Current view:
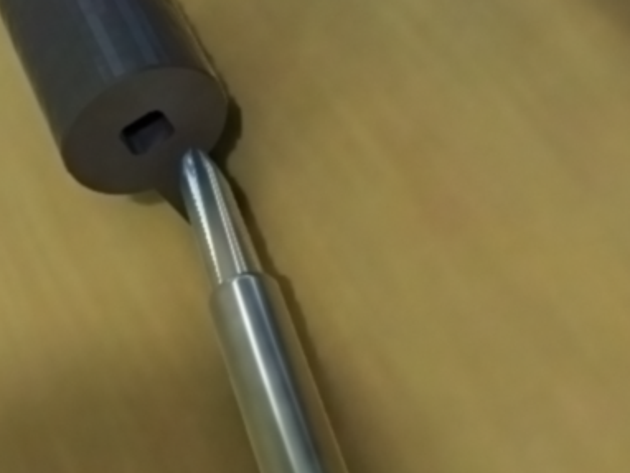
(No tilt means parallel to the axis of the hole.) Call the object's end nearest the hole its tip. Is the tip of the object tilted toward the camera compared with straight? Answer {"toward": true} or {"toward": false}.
{"toward": false}

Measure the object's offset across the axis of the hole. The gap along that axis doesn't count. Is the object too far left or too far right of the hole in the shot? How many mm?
Right, 4 mm

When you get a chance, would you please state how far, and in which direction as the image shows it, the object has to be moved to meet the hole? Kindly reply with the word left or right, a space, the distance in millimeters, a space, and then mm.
left 4 mm

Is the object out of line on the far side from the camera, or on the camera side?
On the far side from the camera, 3 mm.

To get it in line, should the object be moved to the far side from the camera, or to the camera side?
To the camera side, 3 mm.

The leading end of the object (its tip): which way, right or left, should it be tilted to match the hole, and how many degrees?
Left, 6°
